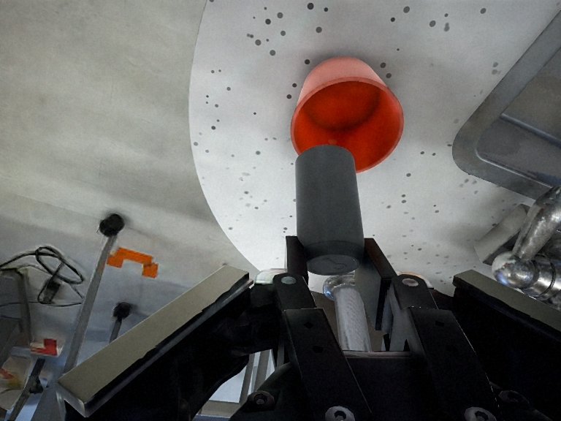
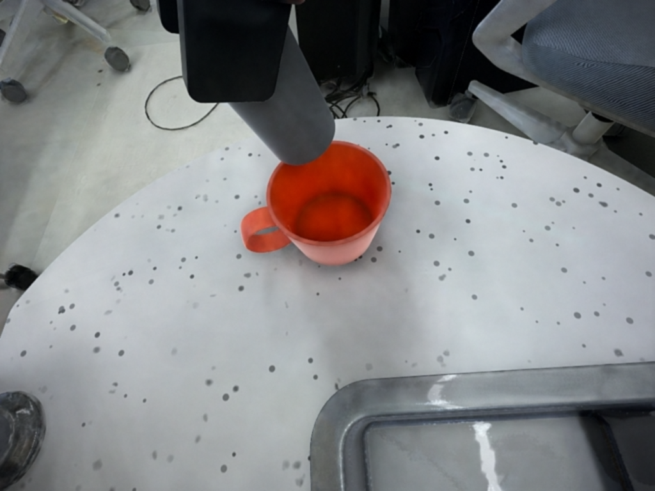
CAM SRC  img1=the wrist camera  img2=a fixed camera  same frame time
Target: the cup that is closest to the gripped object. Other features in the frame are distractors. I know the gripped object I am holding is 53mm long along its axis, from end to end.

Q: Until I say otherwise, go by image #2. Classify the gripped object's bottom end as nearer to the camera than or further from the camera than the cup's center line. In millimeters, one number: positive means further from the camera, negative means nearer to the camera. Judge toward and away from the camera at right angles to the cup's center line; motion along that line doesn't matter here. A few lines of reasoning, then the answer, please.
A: Image #2: leading end at [304, 136], cup at [327, 188]
Image #1: leading end at [324, 160], cup at [346, 131]
Let g be the gap along the axis, d the offset away from image #2's camera, and s the offset to the right in image #2
s ≈ -5.7 mm
In image #2 it looks 22.0 mm out along the axis: 0.58 g + 0.82 d + 0.03 s = 22.0
In image #1 it looks 11.4 mm out along the axis: 0.54 g - 0.43 d - 0.72 s = 11.4
Solving: g = 22.4 mm, d = 11.2 mm
Answer: 11.2

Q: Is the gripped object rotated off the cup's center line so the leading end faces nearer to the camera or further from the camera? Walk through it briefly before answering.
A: Leading end at [304, 136]
20 mm back along its center line: [282, 104]
If it were straight, that would be at [295, 95]
The difference has a component of 4.1 px nearer to the camera
At about 2.0 px/mm, that's 4.1 / 2.0 = 2.0 mm
Its tail end leans asin(2.0 / 20) = 6° that way, so its leading end points further from the camera
Answer: Further

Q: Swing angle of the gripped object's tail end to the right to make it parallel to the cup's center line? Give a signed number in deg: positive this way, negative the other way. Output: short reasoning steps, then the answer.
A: Leading end at [304, 136]
20 mm back along its center line: [282, 104]
If it were straight, that would be at [295, 95]
The difference has a component of 14.4 px to the left
At about 2.85 px/mm, that's 14.4 / 2.85 = 5.1 mm
Its tail end leans asin(5.1 / 20) = 15° that way, so its leading end points to the right
Answer: 15

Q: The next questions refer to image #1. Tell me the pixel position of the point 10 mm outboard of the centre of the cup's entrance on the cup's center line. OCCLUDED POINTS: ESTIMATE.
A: [348, 142]

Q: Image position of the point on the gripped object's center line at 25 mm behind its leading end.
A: [327, 206]

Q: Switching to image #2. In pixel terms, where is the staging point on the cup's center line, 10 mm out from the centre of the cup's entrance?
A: [325, 174]

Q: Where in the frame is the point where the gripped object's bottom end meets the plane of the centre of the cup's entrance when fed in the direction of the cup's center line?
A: [311, 171]

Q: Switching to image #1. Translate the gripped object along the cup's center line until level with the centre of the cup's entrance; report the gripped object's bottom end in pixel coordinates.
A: [321, 134]
